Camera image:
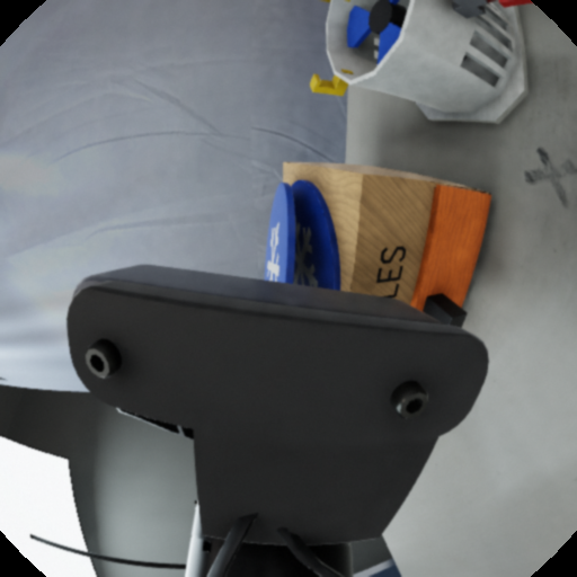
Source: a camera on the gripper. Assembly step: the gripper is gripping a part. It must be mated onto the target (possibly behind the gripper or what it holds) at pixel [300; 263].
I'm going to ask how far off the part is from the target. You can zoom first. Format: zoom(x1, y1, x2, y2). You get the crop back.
zoom(200, 140, 480, 420)
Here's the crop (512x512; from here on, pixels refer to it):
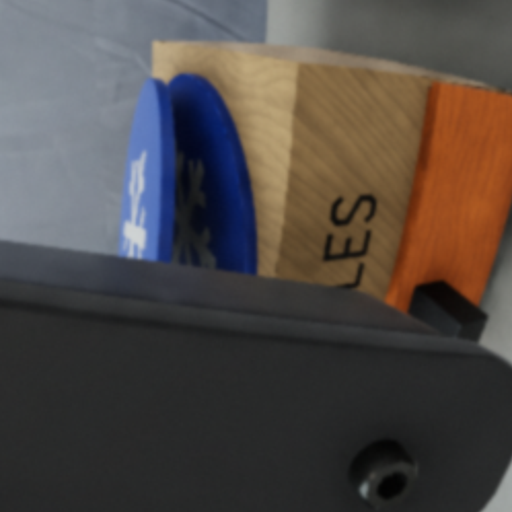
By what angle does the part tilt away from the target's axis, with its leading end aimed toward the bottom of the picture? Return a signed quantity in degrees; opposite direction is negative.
10
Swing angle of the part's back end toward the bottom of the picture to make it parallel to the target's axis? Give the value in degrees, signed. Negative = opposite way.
10
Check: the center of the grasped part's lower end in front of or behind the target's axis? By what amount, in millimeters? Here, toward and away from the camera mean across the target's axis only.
Can't tell exactly from this view: somewhere between 4.0 mm in front and 12.0 mm behind. A closer look or another angle would help.
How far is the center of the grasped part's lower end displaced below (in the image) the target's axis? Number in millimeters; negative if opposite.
1.8
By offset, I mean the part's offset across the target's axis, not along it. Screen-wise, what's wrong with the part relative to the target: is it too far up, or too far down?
It's too far down on the screen.
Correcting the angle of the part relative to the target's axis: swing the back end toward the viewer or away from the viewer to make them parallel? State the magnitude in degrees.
toward, 3 deg
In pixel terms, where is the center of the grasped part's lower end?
x=142, y=233
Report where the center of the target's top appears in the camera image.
x=184, y=225
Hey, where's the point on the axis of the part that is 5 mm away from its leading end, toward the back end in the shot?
x=132, y=233
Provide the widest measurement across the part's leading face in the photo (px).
310 px
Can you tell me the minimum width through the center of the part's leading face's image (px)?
46 px
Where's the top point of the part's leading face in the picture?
x=152, y=86
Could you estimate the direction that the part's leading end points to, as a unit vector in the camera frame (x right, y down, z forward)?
[0.98, 0.05, 0.18]
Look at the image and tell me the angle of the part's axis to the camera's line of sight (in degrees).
82 deg
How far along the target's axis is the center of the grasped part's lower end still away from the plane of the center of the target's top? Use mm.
21.4 mm
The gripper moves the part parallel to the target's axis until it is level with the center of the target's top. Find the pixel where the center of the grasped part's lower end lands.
x=185, y=229
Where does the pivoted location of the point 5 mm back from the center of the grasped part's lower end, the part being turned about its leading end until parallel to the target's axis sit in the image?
x=132, y=234
